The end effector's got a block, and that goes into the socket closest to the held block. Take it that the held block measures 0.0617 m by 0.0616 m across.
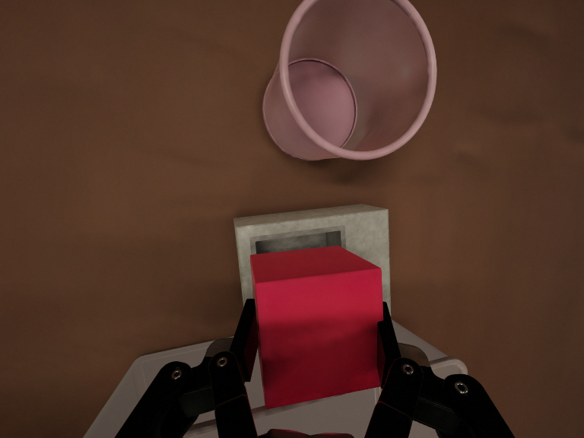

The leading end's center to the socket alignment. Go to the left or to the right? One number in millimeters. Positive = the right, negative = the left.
8

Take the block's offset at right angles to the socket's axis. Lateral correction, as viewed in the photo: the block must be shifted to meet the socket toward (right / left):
Right

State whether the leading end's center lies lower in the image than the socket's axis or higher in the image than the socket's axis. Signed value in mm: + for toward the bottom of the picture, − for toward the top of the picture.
5

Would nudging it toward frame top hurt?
No

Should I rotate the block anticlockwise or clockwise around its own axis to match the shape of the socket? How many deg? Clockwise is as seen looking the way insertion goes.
1 deg anticlockwise

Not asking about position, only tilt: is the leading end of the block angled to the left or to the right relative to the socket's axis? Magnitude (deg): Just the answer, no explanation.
3 deg right

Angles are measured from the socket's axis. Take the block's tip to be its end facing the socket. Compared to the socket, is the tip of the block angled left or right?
Right.

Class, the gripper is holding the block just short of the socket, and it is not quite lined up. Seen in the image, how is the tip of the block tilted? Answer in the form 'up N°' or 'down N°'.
down 3°

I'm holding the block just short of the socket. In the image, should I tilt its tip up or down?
Up
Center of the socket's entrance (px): [302, 277]
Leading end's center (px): [298, 293]
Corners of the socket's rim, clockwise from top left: [255, 241], [340, 230], [344, 310], [263, 326]
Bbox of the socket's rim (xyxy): [255, 230, 344, 326]
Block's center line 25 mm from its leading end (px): [306, 308]
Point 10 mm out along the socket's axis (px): [306, 282]
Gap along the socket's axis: 17 mm
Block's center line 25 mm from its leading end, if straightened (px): [308, 309]
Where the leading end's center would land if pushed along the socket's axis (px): [292, 284]
